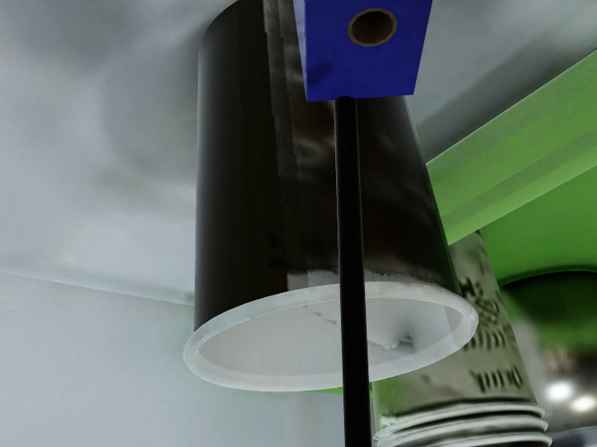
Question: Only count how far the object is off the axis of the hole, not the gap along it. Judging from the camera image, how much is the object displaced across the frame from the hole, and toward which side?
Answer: 7.2 mm toward the left
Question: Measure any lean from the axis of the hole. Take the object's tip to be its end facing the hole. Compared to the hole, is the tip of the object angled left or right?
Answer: Right.
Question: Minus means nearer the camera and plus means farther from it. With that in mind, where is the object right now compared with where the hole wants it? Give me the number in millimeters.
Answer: +5.9 mm
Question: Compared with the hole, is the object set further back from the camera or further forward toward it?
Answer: Further back
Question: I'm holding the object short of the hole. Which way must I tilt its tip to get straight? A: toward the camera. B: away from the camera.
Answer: B
